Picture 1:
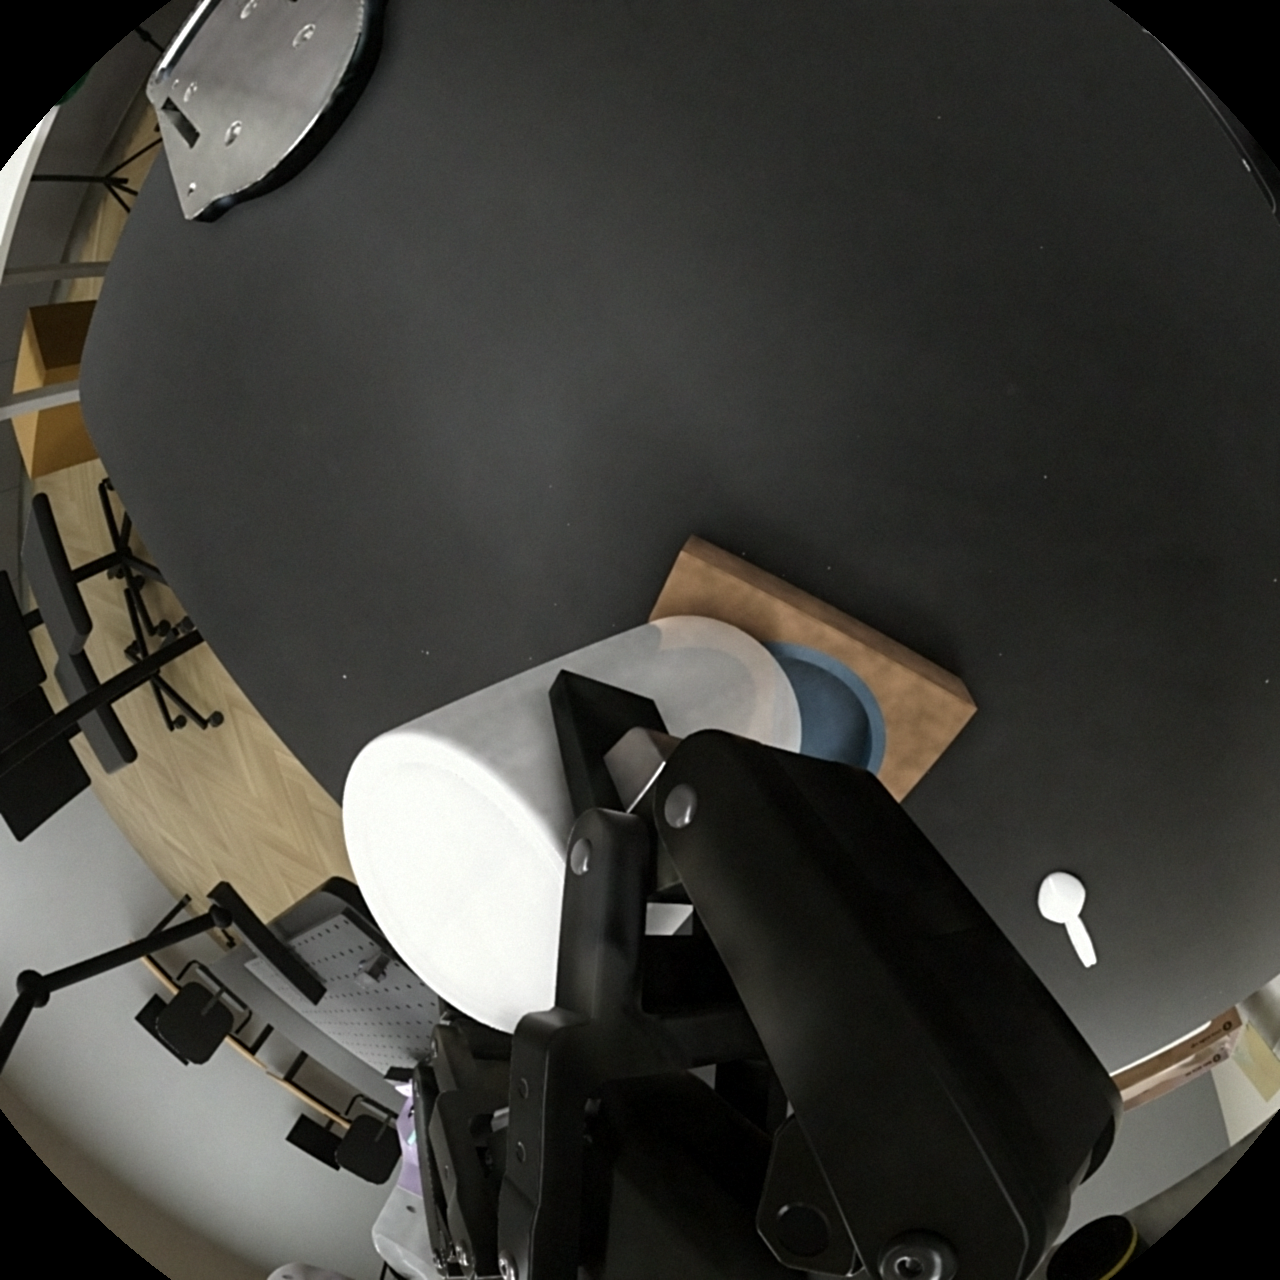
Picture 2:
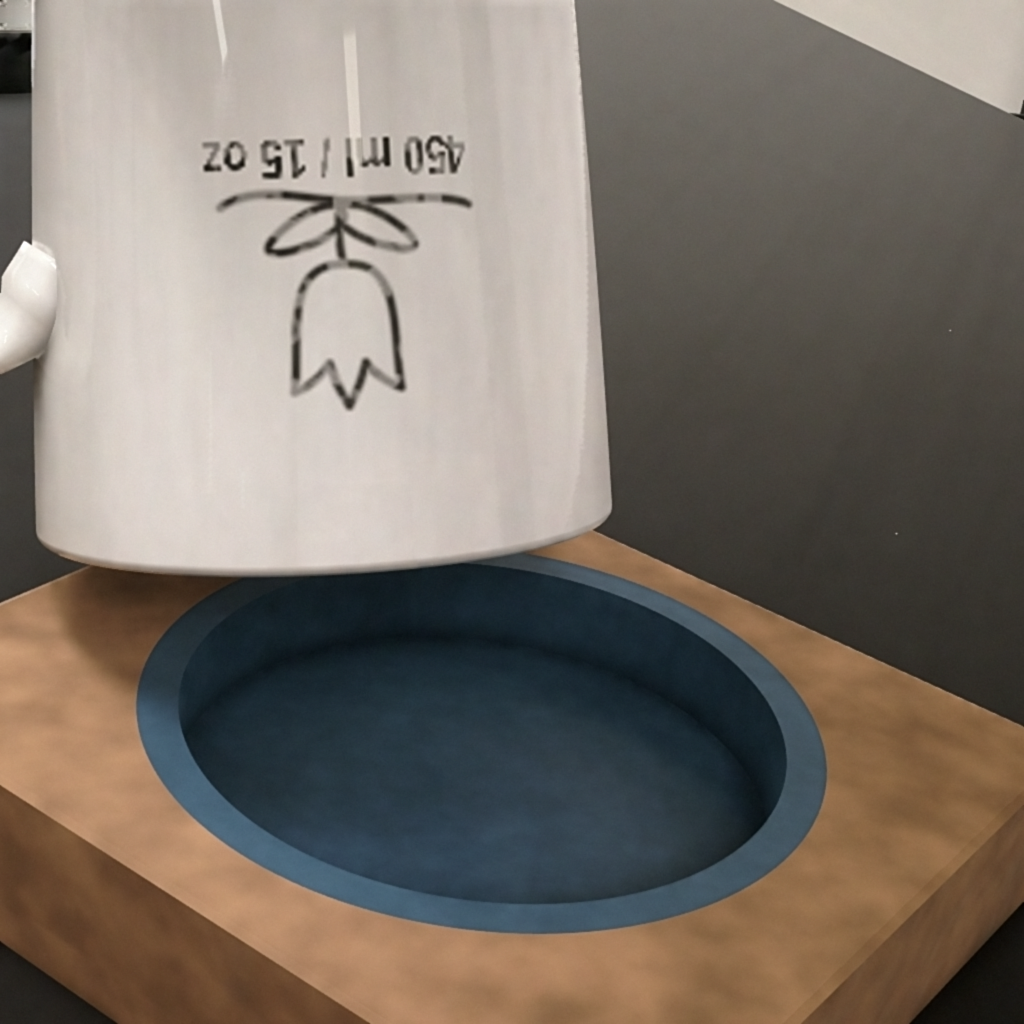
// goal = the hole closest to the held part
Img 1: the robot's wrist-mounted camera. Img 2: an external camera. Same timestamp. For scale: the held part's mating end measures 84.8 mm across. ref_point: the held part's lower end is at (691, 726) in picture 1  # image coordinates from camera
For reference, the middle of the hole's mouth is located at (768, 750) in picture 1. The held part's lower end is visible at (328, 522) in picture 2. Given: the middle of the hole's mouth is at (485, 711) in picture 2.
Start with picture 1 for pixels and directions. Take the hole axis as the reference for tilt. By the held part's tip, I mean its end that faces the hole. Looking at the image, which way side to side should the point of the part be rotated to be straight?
Left

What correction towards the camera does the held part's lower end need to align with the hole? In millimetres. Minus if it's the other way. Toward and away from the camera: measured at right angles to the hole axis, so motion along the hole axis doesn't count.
-15.2

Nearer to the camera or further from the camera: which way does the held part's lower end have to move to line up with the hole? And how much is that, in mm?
15.2 mm further

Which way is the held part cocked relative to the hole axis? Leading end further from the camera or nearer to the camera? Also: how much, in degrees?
14.3 degrees further

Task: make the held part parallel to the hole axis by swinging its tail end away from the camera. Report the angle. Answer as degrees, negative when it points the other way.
14.3
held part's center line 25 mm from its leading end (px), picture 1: (665, 747)
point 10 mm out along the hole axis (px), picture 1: (767, 764)
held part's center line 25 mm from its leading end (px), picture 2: (320, 355)
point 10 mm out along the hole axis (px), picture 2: (494, 652)
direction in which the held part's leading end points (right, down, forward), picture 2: [0.03, 0.98, 0.17]
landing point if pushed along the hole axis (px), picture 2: (319, 607)
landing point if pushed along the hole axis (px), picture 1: (697, 706)
